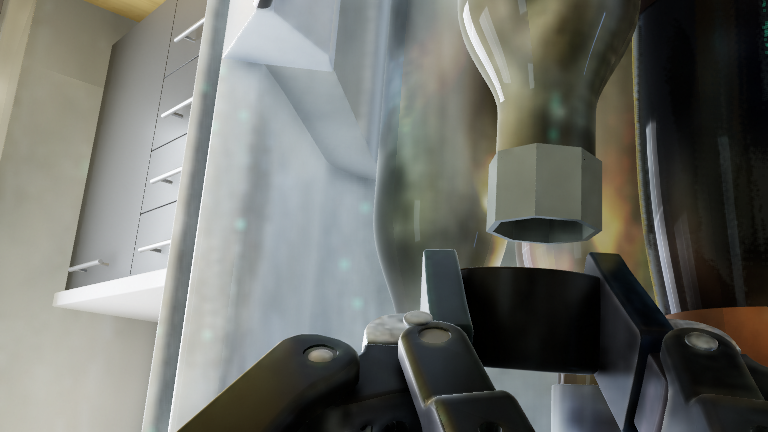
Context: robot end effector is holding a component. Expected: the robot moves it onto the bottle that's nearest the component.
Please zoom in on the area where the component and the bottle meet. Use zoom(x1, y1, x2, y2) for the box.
zoom(370, 120, 670, 420)
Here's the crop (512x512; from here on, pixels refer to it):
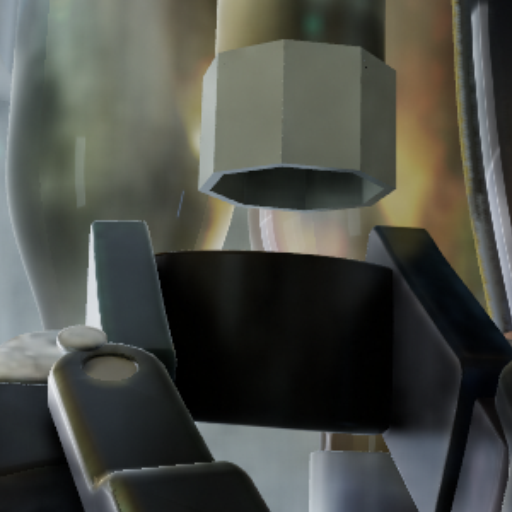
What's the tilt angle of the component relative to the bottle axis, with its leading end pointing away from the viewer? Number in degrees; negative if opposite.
-5
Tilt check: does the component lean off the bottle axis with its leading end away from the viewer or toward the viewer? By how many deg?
5° toward
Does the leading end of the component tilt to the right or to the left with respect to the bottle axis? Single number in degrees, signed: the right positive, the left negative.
1
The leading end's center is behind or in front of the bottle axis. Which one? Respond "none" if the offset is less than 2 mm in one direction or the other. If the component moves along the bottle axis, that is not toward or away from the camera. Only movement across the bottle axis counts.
in front
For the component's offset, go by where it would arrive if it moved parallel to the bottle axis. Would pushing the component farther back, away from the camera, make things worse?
No
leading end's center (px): [268, 263]
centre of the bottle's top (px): [293, 190]
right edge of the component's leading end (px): [397, 270]
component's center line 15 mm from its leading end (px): [263, 385]
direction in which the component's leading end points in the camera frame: [0.07, -0.98, 0.16]
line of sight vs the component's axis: 85°
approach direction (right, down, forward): [0.07, -0.96, 0.26]
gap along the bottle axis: 11.3 mm
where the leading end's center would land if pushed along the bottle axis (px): [270, 175]
